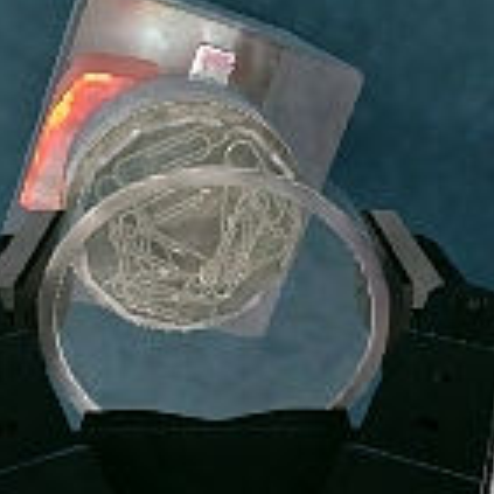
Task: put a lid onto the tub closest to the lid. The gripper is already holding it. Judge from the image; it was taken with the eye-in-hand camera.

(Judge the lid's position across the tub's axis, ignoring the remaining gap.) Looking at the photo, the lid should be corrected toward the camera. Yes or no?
No

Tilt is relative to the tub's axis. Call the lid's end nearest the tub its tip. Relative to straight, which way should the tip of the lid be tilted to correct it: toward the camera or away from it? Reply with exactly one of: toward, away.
away

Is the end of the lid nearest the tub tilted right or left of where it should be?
right
